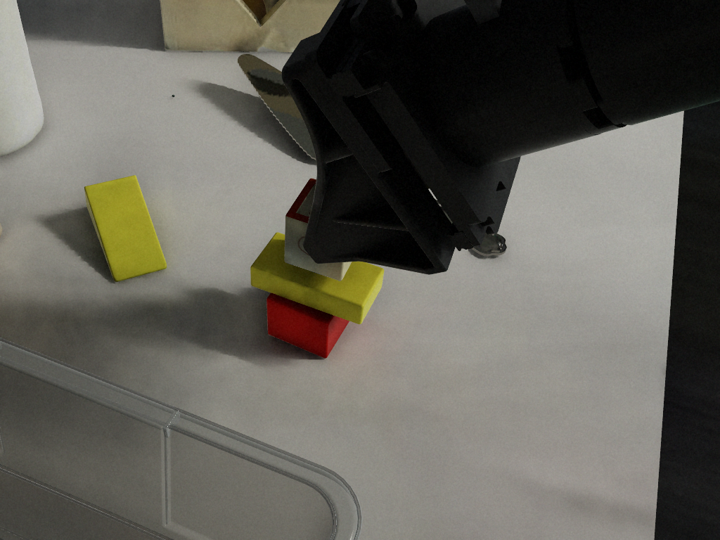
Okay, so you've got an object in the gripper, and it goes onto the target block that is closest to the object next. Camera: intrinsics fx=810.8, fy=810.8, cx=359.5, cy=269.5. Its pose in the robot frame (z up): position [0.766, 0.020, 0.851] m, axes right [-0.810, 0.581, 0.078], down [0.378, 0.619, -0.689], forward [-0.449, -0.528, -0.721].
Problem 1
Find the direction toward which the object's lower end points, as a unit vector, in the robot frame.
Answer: [0.02, -0.01, -1.00]

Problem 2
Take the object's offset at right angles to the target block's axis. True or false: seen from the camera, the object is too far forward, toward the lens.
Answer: False

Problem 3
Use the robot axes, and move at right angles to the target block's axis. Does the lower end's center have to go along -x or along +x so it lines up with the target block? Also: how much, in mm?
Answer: 2.6 mm +x

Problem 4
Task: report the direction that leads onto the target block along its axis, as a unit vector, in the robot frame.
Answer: [0.00, 0.00, -1.00]

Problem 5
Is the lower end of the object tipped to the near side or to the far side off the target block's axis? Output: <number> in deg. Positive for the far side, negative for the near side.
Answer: 0

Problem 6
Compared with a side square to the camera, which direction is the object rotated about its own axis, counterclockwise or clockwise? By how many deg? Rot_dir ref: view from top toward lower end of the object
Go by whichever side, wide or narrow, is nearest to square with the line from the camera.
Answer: 18 degrees clockwise

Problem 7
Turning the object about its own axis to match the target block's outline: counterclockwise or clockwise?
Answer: clockwise

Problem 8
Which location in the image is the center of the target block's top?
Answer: (318, 267)

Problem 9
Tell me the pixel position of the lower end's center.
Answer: (323, 252)

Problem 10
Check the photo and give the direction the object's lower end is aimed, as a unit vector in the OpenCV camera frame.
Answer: [-0.10, 0.69, 0.72]

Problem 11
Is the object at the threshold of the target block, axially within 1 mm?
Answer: no

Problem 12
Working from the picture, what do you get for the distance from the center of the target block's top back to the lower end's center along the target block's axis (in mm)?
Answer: 9.2

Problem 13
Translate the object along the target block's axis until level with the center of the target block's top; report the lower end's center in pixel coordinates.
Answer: (323, 265)

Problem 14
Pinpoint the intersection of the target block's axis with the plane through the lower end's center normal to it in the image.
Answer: (319, 253)
